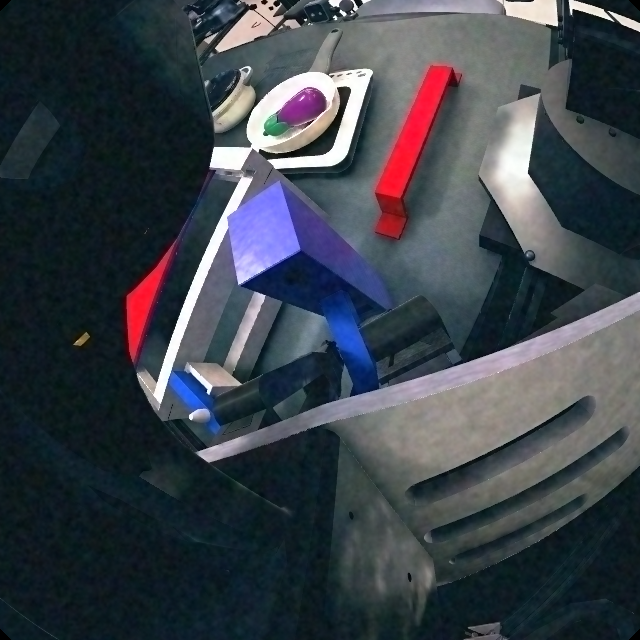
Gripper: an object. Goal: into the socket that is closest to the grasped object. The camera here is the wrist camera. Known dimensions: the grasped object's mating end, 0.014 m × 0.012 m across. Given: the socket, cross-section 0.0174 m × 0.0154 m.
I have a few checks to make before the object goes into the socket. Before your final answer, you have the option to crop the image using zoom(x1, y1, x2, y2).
zoom(250, 220, 410, 380)
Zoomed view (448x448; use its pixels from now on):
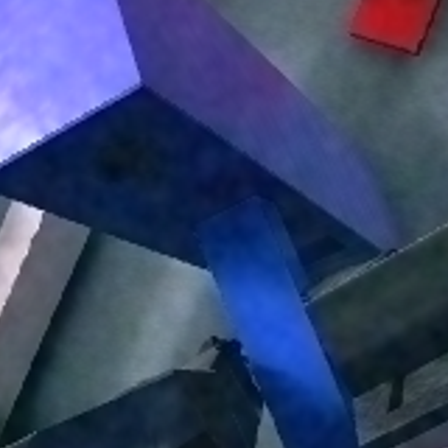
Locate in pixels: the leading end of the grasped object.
(233, 213)
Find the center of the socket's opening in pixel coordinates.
(236, 217)
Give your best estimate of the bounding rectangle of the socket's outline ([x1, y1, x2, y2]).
[183, 191, 287, 241]
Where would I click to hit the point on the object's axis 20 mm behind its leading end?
(274, 308)
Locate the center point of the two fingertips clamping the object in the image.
(289, 338)
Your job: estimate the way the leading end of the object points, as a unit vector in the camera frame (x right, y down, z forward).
[-0.38, -0.91, 0.16]
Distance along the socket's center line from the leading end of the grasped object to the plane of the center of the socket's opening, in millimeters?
3 mm
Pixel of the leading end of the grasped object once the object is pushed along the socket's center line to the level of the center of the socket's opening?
(229, 199)
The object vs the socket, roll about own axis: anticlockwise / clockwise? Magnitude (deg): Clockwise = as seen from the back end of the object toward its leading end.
3° clockwise
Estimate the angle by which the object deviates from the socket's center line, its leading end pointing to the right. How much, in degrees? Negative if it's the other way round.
-5
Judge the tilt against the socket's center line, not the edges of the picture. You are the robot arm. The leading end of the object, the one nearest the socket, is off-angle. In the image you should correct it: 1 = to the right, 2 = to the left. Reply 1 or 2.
1
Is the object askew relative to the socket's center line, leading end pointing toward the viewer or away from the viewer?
toward
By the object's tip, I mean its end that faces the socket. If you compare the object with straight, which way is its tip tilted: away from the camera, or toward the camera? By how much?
Toward the camera, 9 degrees
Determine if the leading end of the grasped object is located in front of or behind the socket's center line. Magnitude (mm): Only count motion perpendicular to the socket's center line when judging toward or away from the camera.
10 mm in front
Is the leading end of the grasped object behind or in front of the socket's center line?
in front
